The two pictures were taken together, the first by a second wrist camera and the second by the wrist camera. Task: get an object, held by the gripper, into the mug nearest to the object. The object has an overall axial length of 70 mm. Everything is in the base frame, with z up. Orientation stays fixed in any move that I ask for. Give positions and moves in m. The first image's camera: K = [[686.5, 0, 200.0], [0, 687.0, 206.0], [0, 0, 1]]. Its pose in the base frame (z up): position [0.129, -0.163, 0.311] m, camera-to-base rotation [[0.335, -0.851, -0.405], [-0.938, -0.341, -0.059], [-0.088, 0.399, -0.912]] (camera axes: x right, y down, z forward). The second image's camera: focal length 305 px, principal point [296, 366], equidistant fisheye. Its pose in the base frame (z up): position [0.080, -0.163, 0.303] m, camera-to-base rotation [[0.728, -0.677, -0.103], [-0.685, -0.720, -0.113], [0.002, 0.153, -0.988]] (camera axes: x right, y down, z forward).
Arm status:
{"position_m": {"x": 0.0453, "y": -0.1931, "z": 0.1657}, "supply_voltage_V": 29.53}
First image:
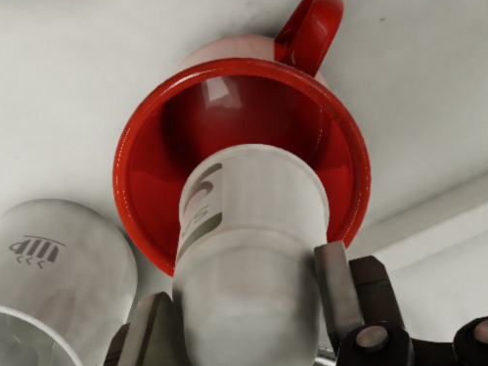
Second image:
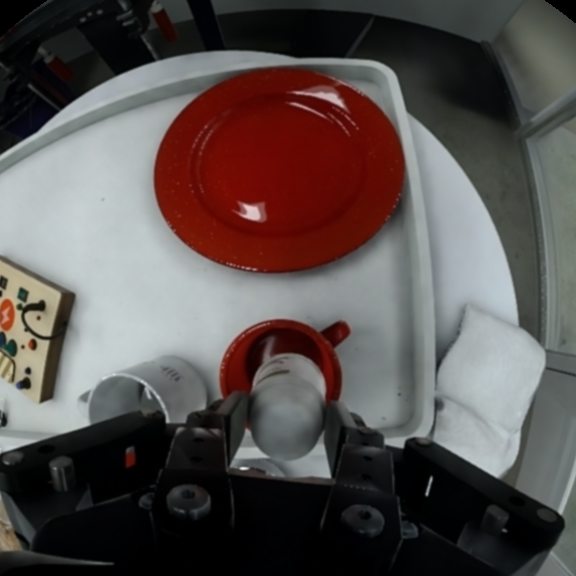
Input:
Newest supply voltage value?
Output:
29.53 V
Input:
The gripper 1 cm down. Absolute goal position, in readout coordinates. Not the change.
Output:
{"x": 0.0453, "y": -0.1931, "z": 0.1557}
